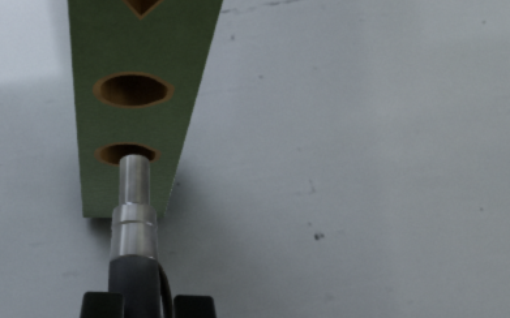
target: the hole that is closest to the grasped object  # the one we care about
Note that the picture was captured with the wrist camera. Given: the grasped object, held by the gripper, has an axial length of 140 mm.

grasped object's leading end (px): [134, 160]
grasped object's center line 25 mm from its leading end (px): [134, 278]
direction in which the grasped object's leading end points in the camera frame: [-0.01, -0.89, 0.46]
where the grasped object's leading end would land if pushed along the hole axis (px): [134, 68]
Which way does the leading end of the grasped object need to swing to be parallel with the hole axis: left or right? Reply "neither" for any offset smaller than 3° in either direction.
neither
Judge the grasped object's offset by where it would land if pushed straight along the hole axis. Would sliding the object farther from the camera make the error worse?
No
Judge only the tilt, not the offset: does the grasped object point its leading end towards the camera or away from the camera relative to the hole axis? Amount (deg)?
away, 3.1°
